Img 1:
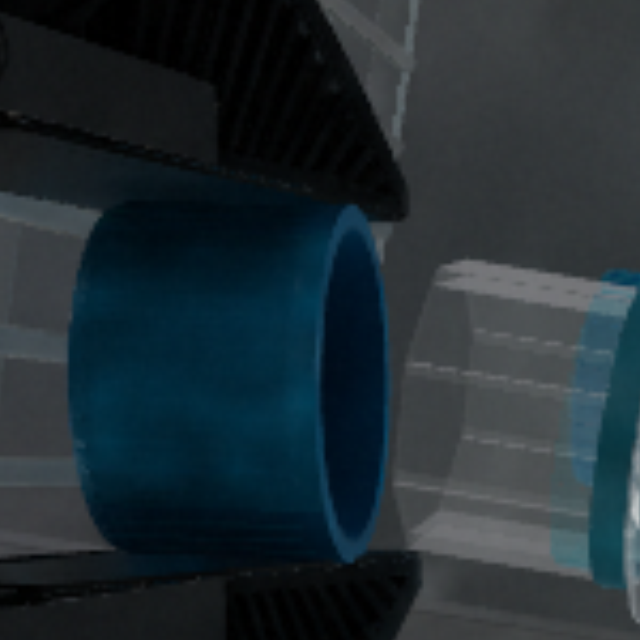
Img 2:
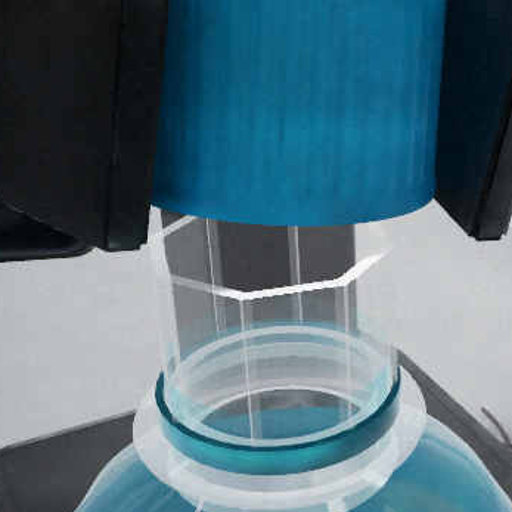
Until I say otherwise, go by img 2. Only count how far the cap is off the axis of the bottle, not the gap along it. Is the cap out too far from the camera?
No
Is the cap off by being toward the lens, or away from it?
Toward the lens, 3.0 mm.
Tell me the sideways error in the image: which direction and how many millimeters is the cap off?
Right, 0.9 mm
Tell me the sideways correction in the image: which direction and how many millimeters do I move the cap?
Left, 0.9 mm
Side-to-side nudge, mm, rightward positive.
-0.9 mm
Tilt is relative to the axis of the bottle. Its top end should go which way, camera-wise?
Toward the camera.
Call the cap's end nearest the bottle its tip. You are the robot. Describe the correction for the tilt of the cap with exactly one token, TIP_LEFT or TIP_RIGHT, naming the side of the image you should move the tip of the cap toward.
TIP_RIGHT
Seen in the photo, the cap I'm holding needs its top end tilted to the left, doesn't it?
Yes
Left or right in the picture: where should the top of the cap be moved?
Left
